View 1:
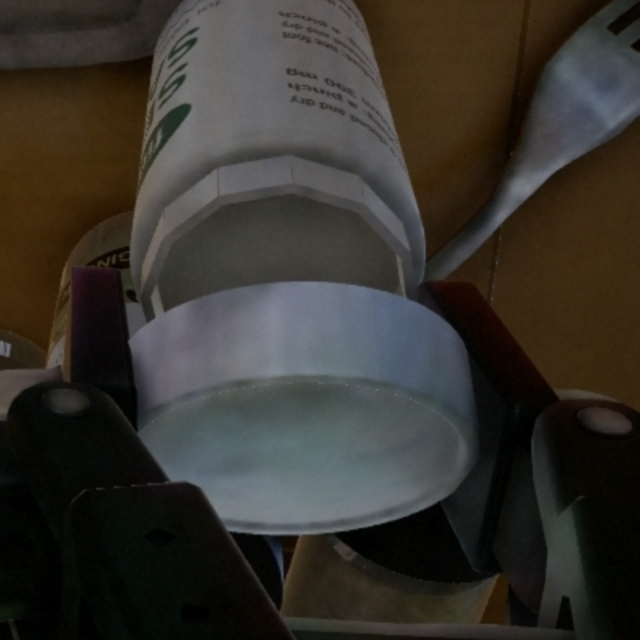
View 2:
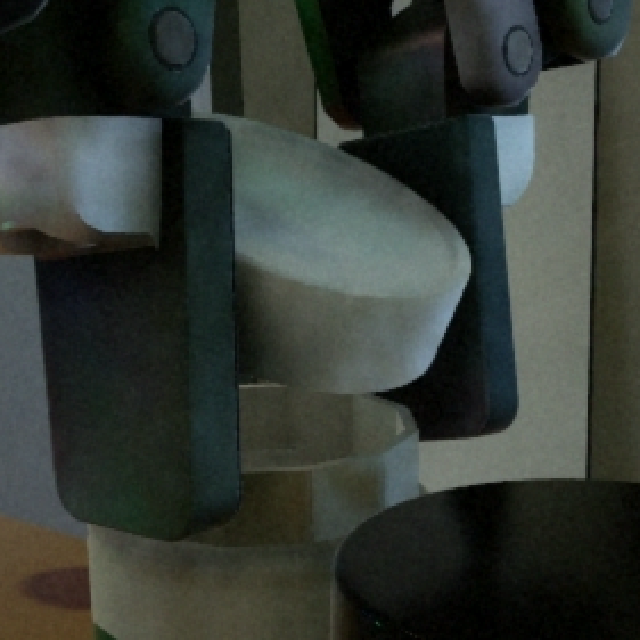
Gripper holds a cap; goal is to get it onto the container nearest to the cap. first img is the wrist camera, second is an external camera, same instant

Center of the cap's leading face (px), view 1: (287,375)
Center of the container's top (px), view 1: (279,305)
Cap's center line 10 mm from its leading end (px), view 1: (293,450)
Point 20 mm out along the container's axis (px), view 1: (288,396)
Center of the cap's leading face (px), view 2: (257,289)
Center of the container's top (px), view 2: (259,423)
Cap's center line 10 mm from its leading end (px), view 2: (286,210)
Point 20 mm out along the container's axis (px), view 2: (254,249)
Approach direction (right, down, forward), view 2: [0.03, 0.97, 0.24]
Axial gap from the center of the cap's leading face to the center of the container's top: 16 mm
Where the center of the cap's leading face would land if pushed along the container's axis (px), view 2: (261,423)
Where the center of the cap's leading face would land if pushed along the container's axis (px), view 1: (280,306)
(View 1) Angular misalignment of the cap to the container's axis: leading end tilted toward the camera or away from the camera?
Toward
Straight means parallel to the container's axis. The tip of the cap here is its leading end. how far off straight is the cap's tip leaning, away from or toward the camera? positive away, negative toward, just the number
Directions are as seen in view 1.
-25°
